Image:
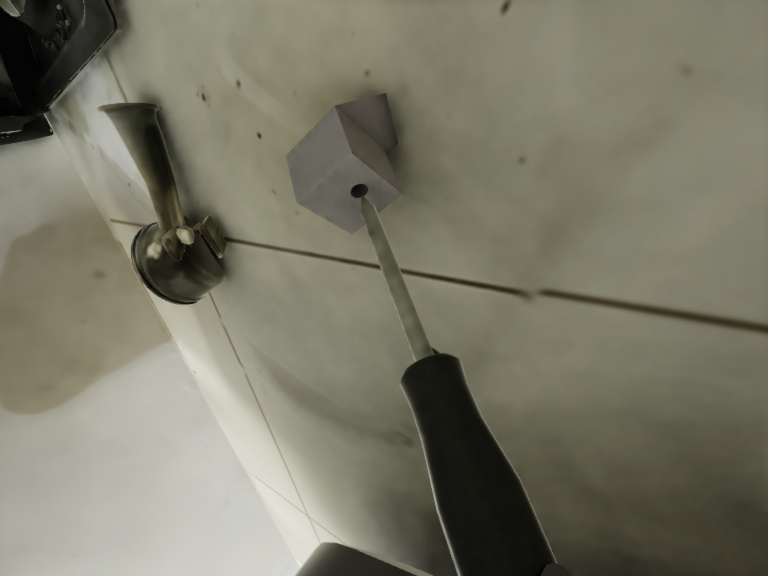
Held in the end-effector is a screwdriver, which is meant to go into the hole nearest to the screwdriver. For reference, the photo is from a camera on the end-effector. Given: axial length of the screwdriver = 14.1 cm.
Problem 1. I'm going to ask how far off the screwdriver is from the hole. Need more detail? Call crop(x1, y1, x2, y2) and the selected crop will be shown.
crop(310, 160, 450, 300)
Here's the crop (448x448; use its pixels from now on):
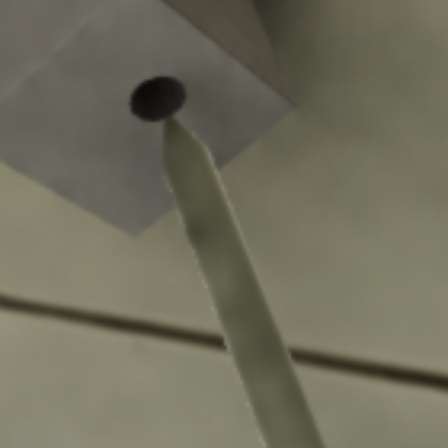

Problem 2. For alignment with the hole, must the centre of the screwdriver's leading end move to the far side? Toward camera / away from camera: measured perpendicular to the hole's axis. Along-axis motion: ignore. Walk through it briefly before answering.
Leading end at [170, 119], hole at [157, 99]
Gap along the axis ≈ 6.7 mm
Pushed straight in, it lands at [154, 76]
Its miss has a component of 22.8 px to the near side
Scale that way ≈ 6.99 px/mm
Offset = 22.8 / 6.99 = 3.3 mm
Answer: Yes

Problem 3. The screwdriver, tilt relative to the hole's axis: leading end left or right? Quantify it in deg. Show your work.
Leading end at [170, 119]
30 mm back along its center line: [256, 346]
If it were straight, that would be at [251, 346]
The difference has a component of 5.2 px right
At about 11.03 px/mm, that's 5.2 / 11.03 = 0.5 mm
Its back end leans asin(0.5 / 30) = 1° that way, so its leading end points left
Answer: Left, 1 deg

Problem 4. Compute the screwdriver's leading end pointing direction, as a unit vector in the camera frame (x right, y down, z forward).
[-0.29, -0.81, 0.52]

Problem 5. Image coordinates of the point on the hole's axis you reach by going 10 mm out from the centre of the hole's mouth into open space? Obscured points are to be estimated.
[181, 164]
